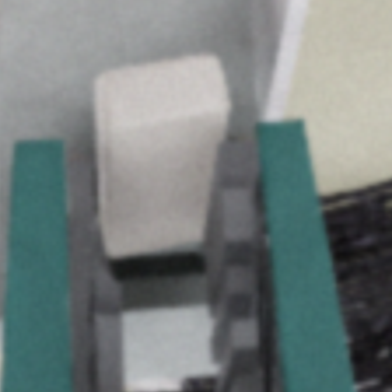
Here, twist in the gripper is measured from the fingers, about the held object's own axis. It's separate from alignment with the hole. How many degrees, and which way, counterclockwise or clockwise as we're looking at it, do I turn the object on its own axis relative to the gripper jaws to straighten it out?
7 degrees clockwise
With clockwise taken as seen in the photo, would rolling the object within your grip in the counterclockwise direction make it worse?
Yes
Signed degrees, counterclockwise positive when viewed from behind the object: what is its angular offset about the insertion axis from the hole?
+9
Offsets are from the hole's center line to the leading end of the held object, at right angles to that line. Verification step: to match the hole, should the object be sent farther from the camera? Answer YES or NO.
NO
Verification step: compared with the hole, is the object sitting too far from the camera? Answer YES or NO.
YES
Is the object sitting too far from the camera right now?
Yes
